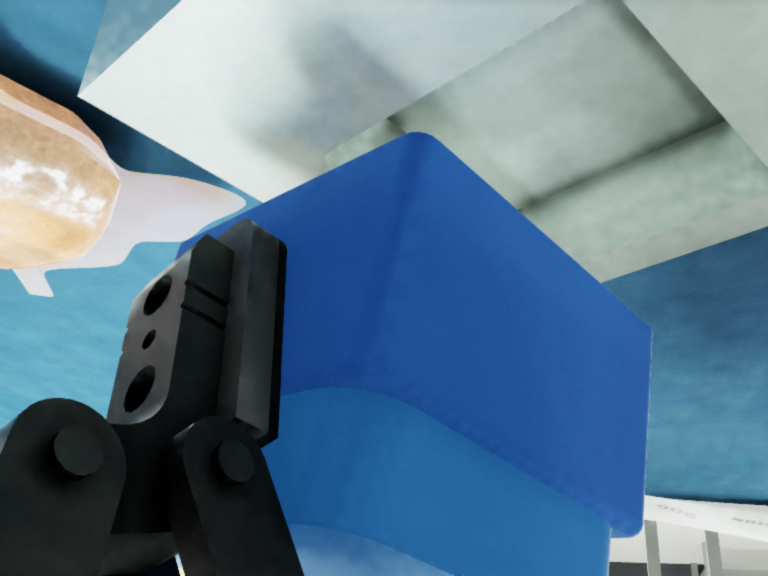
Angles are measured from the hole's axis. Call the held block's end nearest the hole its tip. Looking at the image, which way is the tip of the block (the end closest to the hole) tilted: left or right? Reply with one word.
right
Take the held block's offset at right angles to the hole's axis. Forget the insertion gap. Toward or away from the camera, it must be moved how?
Away from the camera
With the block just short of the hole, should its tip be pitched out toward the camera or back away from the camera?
Out toward the camera
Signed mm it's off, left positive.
26.8 mm
